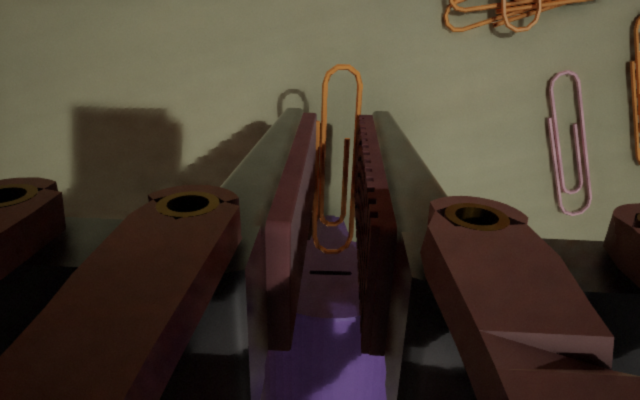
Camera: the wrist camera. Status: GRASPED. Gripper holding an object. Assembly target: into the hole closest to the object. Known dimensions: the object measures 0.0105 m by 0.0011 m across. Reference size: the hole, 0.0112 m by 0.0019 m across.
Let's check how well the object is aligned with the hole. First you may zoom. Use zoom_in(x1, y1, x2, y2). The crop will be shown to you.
zoom_in(220, 90, 440, 310)
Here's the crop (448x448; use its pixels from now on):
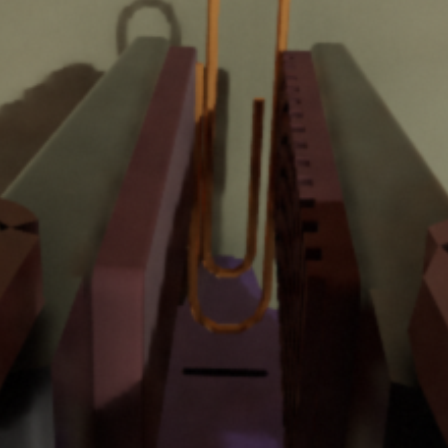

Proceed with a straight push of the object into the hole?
Not yet. Twist the object 4° clockwise, as seen from its tail end. Then push it straight in.
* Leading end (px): (227,333)
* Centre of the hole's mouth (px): (224,372)
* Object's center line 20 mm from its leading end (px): (234,185)
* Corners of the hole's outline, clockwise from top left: (181,367), (268,369), (268,377), (180,375)
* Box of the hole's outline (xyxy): [180, 367, 268, 377]
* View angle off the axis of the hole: 59°
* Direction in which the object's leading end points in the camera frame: [-0.03, 0.91, 0.41]
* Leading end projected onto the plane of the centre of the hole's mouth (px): (226,371)
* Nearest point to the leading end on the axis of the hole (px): (225,333)
